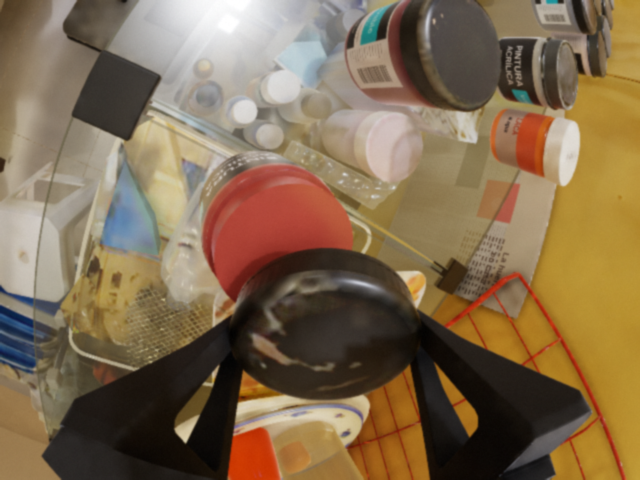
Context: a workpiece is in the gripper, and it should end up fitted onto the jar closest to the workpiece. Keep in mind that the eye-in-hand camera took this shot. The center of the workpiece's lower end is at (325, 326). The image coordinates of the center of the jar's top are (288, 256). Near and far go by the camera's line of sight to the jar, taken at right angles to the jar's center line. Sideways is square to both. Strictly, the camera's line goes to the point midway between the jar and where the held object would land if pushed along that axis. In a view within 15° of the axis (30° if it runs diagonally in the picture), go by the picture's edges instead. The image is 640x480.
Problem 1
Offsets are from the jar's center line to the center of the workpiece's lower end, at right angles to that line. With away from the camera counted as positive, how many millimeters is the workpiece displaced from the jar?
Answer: 18.5 mm

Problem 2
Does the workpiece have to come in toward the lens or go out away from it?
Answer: in

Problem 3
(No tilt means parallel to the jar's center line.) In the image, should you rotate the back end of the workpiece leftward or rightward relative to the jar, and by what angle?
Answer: Rightward, 22.0°

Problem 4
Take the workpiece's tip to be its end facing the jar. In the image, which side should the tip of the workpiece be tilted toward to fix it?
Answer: Left

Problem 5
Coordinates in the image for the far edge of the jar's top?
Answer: (317, 301)

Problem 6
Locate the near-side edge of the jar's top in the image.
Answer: (250, 195)

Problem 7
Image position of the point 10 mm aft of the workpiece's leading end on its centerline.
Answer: (325, 345)

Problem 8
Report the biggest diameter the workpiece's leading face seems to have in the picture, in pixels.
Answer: 178

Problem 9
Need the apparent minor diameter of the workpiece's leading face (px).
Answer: 128

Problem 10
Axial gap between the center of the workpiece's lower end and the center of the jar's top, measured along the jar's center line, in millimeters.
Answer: 26.2 mm

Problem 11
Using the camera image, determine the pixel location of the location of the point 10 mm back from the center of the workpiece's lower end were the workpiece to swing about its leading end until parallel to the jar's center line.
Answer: (336, 343)

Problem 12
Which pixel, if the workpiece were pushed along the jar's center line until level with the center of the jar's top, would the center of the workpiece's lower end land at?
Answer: (300, 289)

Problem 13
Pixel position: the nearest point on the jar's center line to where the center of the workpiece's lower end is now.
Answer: (312, 291)
